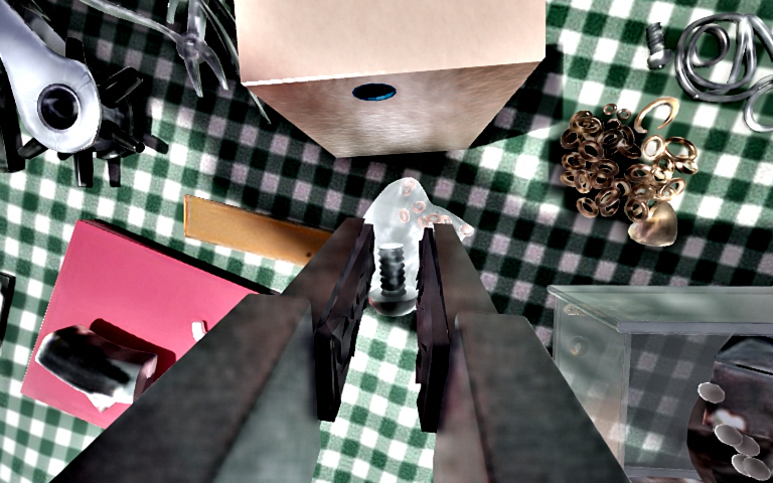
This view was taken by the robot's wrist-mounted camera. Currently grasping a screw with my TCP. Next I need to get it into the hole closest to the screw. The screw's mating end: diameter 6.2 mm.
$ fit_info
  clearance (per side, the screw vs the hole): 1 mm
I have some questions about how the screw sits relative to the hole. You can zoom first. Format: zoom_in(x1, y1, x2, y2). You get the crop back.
zoom_in(240, 0, 590, 350)
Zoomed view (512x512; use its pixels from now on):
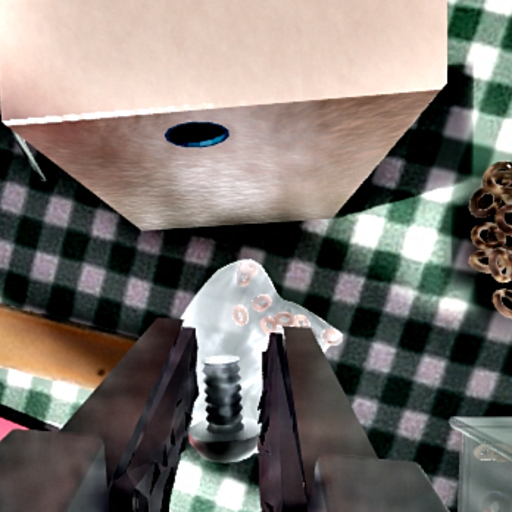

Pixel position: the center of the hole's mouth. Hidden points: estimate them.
(197,135)

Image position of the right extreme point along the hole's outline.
(225,134)

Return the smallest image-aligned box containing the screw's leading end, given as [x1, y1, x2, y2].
[201, 355, 239, 363]

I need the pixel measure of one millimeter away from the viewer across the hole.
2.9

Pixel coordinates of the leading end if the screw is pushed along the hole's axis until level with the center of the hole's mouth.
(211,144)

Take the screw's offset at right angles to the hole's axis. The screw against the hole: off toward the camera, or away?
away

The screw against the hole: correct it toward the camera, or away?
toward the camera

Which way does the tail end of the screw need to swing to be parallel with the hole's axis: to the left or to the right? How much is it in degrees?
2° left

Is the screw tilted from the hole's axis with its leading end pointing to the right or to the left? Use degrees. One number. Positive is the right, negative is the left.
-2

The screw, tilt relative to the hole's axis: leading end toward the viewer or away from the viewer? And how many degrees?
6° toward

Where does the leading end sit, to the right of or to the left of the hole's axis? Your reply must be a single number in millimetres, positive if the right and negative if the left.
2

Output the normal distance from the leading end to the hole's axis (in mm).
4
